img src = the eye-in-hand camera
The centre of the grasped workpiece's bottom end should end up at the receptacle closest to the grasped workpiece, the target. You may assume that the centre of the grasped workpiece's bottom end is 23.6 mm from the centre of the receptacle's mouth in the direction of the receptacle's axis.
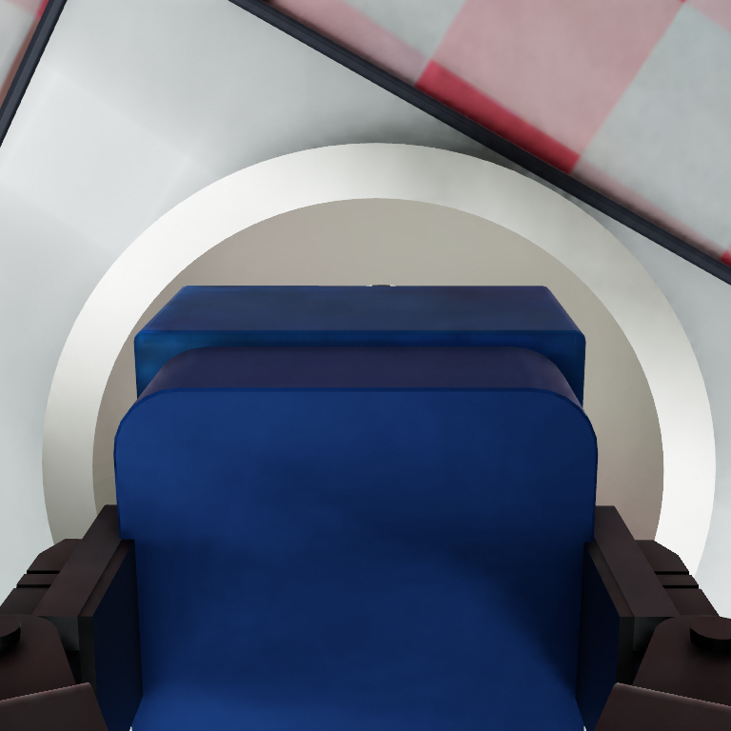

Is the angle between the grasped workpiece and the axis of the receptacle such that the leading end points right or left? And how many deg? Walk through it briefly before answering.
Leading end at [365, 459]
50 mm back along its center line: [358, 583]
If it were straight, that would be at [351, 577]
The difference has a component of 7.3 px right
At about 7.4 px/mm, that's 7.3 / 7.4 = 1.0 mm
Its tail end leans asin(1.0 / 50) = 1° that way, so its leading end points left
So: left, 1°
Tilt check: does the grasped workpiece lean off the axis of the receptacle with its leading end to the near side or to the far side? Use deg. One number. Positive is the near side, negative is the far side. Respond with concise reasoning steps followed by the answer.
Leading end at [365, 459]
50 mm back along its center line: [358, 583]
If it were straight, that would be at [351, 577]
The difference has a component of 5.6 px to the far side
At about 6.85 px/mm, that's 5.6 / 6.85 = 0.8 mm
Its tail end leans asin(0.8 / 50) = 1° that way, so its leading end points to the near side
So: 1
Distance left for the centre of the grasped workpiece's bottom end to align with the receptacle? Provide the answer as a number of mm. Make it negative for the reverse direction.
-2.6
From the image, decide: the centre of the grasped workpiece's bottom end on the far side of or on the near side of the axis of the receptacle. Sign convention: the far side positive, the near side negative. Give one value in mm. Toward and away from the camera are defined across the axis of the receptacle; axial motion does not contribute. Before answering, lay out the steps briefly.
Leading end at [365, 459], receptacle at [377, 485]
Gap along the axis ≈ 23.6 mm
Pushed straight in, it lands at [370, 422]
Its miss has a component of 62.5 px to the near side
Scale that way ≈ 4.74 px/mm
Offset = 62.5 / 4.74 = 13.2 mm
So: -13.2
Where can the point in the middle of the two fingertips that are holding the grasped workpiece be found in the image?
[361, 577]
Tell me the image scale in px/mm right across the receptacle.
4.9
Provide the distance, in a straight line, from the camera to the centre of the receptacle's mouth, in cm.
22.5 cm
